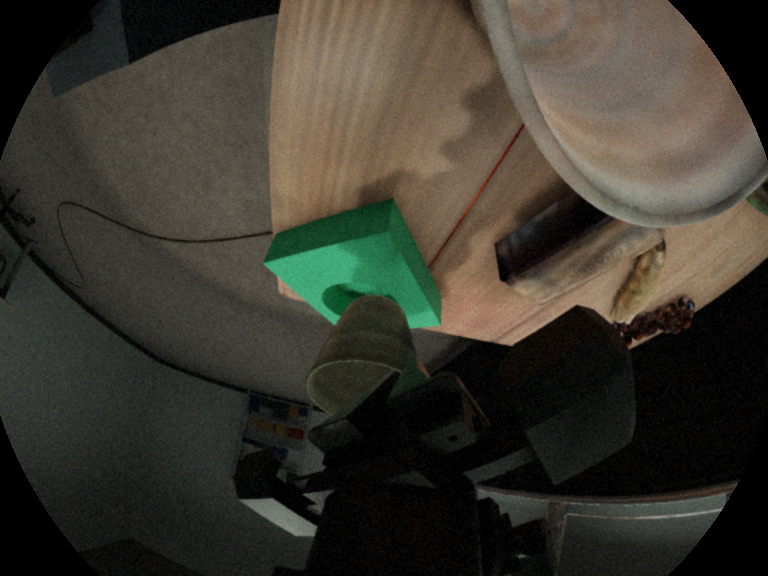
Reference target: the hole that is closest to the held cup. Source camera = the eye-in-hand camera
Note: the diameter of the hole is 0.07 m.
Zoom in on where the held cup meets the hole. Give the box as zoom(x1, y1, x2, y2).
zoom(290, 200, 470, 380)
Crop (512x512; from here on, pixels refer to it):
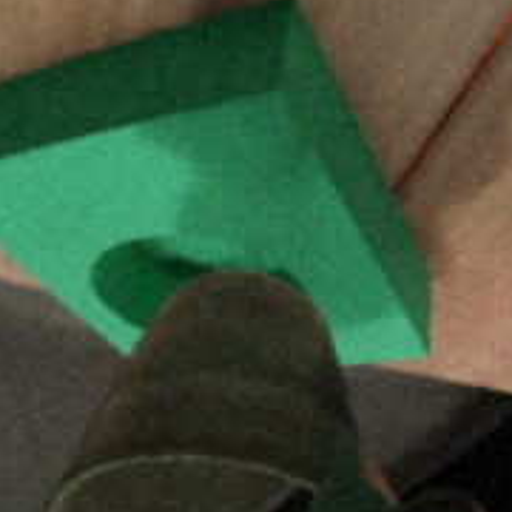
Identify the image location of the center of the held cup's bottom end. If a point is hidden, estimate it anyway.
[242, 337]
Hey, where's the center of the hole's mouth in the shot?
[198, 298]
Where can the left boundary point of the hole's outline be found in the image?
[90, 279]
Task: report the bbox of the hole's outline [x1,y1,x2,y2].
[91, 236, 309, 348]
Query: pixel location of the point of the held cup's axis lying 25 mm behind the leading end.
[234, 394]
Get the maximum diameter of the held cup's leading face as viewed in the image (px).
172
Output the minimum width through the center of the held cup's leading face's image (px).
128
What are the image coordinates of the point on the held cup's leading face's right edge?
[327, 351]
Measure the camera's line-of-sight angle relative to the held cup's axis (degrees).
42
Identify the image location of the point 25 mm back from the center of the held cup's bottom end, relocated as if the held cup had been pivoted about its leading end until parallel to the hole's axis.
[231, 412]
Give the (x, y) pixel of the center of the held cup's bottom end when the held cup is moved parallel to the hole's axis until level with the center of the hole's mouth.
[247, 306]
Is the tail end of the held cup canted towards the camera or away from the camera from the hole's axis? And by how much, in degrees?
23° towards
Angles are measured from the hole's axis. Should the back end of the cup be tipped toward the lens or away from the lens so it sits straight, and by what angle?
Away from the lens, 23°
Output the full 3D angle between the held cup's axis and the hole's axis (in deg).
23
